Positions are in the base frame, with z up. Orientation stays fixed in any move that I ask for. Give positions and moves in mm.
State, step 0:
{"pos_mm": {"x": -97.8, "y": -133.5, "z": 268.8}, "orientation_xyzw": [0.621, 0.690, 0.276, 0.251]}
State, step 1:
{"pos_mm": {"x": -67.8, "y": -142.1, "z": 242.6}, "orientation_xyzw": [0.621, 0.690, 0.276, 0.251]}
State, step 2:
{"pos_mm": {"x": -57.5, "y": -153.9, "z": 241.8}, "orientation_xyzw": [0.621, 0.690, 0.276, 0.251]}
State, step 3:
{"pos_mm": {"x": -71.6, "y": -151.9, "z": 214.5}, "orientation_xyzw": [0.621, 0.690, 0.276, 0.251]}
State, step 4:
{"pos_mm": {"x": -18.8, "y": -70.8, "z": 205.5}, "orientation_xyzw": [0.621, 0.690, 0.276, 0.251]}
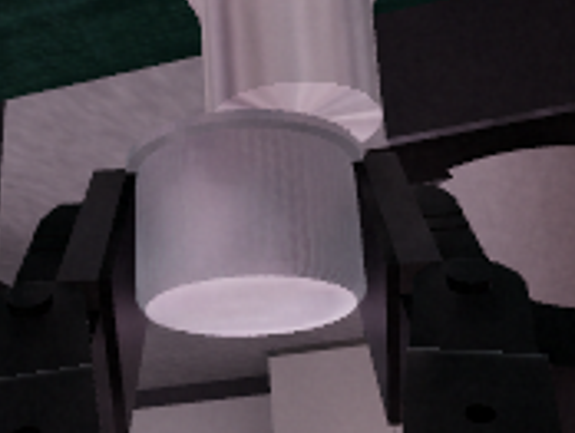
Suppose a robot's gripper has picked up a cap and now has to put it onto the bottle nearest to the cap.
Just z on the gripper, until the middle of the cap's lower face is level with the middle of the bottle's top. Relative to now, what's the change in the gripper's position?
{"x": 0.0, "y": 0.0, "z": -5.5}
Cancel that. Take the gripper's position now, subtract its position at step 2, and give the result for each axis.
{"x": 38.7, "y": 83.1, "z": -36.3}
